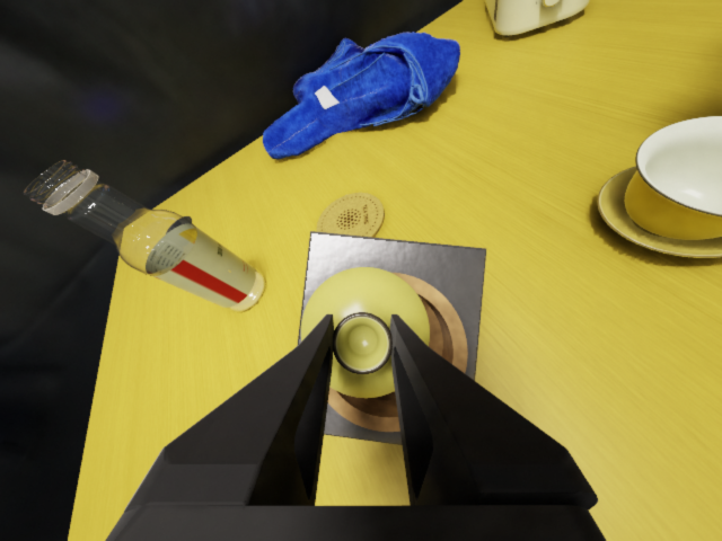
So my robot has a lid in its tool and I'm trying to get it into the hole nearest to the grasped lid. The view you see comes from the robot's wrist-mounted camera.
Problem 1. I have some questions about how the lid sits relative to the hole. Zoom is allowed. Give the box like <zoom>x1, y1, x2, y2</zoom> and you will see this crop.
<zoom>220, 100, 560, 440</zoom>
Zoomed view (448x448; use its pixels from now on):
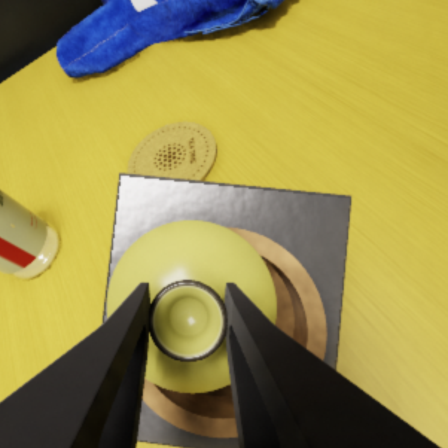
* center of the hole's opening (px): [220, 331]
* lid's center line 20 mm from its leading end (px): [189, 313]
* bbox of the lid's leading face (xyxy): [107, 220, 276, 391]
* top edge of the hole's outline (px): [220, 245]
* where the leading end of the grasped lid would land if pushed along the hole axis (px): [190, 303]
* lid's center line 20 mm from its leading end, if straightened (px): [189, 315]
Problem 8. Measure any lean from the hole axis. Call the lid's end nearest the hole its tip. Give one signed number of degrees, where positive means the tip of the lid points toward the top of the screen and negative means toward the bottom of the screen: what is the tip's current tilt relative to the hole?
-1.9
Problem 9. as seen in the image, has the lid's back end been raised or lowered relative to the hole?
it's been raised.
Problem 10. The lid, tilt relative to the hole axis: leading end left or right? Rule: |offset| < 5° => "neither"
neither
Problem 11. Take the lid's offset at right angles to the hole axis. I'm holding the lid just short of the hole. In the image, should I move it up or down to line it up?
down
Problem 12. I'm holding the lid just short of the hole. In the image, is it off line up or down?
up
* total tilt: 2.0°
